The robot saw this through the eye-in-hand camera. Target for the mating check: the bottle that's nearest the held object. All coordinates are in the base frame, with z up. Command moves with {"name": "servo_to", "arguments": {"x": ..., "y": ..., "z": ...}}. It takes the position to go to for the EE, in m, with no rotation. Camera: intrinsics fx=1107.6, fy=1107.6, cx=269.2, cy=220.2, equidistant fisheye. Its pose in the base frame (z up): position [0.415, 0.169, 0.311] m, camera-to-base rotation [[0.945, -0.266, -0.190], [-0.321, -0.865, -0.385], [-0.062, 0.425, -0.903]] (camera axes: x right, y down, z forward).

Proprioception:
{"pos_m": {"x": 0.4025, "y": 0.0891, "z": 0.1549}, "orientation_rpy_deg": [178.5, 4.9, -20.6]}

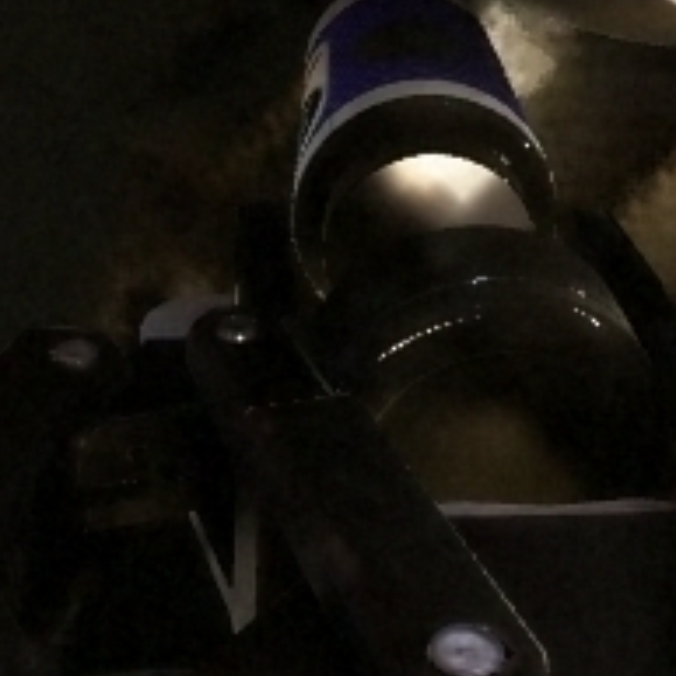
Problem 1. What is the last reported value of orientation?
[178.5, 4.9, -20.6]
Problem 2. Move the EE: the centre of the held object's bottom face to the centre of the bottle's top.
{"name": "servo_to", "arguments": {"x": 0.4009, "y": 0.0896, "z": 0.1209}}
